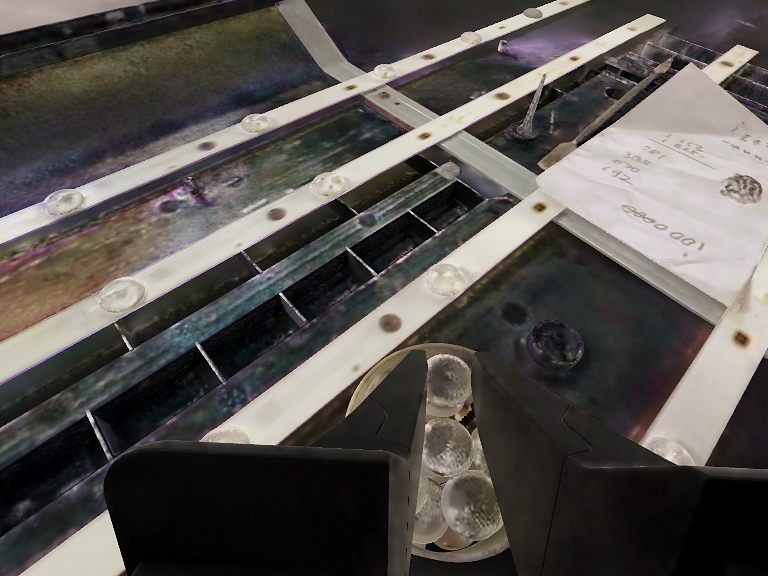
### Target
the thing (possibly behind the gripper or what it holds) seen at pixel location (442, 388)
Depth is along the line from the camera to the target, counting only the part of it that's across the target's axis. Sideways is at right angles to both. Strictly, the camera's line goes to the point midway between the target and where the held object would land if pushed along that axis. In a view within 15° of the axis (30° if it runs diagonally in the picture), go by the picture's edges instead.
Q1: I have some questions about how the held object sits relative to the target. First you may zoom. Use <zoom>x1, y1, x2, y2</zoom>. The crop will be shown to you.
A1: <zoom>400, 330, 500, 430</zoom>
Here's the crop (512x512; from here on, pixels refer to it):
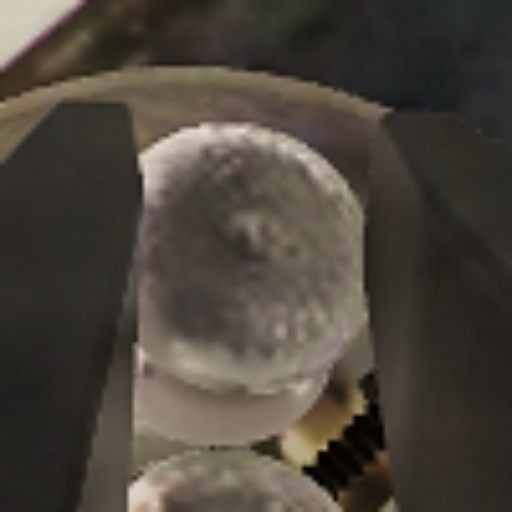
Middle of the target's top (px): (216, 299)
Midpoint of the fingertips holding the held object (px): (230, 195)
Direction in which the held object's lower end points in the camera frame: [0.01, 0.50, 0.86]
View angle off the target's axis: 23.5°
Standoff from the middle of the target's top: 6 mm
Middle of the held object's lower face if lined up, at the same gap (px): (233, 260)
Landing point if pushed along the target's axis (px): (217, 298)
